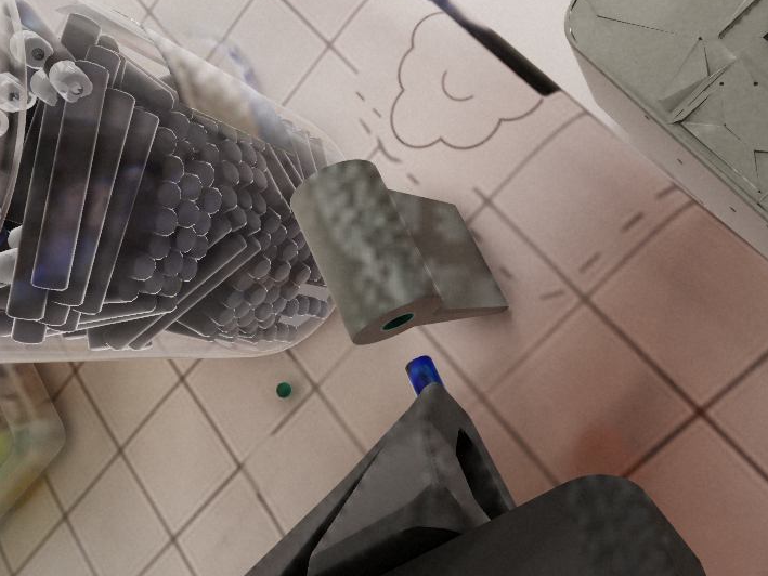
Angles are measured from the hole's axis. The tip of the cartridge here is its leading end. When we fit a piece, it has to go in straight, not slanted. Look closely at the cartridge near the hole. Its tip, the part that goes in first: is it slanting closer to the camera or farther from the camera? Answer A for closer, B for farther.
B

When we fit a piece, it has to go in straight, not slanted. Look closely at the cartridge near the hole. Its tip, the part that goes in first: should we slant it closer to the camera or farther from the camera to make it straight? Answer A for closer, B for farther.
A

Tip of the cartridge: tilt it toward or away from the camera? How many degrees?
Toward, 9°

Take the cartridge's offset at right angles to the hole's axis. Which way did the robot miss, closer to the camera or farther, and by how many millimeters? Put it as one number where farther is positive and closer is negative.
-2 mm

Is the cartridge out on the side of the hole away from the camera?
No

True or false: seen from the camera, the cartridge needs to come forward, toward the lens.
False
